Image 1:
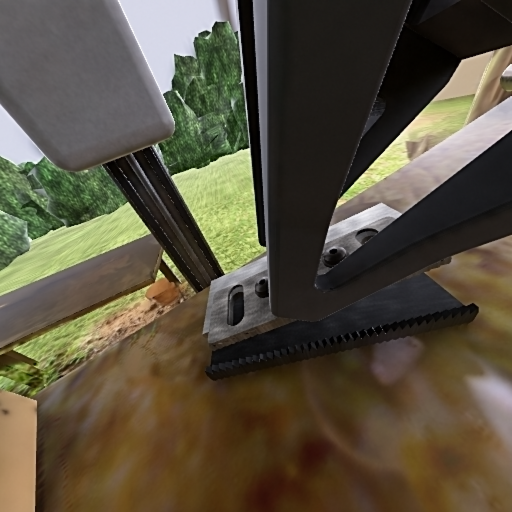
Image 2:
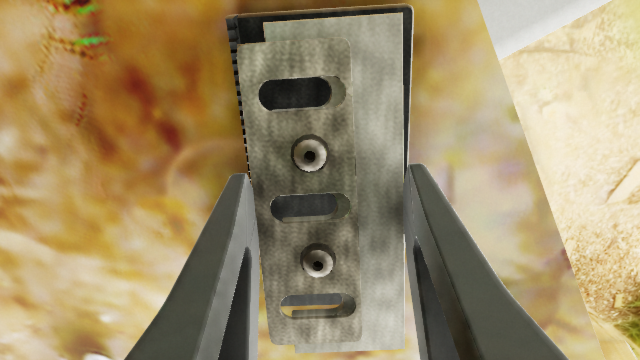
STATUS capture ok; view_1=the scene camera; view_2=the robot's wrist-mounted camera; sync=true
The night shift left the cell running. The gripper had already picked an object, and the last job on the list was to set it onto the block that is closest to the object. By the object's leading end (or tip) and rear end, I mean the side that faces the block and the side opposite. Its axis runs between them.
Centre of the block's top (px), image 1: (311, 297)
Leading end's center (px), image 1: (301, 275)
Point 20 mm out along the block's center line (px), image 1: (304, 262)
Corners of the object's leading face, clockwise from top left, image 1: (214, 284), (382, 208), (467, 257), (204, 355)
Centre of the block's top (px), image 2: (329, 183)
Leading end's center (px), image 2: (329, 201)
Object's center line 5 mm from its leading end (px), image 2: (329, 208)
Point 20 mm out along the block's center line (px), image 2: (329, 222)
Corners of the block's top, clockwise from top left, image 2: (221, 19), (412, 3), (407, 302), (272, 308)
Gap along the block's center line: 13.8 mm
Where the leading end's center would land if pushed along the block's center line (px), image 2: (329, 176)
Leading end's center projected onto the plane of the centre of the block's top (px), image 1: (306, 298)

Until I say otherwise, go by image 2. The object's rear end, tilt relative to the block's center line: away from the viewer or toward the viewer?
Toward

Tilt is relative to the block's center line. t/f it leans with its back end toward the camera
true

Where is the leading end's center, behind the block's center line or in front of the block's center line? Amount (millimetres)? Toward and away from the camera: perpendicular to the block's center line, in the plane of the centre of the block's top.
2.1 mm in front

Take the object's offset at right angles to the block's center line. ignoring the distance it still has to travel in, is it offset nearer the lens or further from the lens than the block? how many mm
nearer the lens, 2.1 mm

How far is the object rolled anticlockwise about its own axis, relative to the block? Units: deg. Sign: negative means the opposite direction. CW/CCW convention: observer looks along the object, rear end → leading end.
-0.8

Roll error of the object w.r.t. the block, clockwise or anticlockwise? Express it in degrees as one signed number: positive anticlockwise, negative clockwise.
-0.8

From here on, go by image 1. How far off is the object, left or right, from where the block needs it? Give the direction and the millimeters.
2.1 mm left
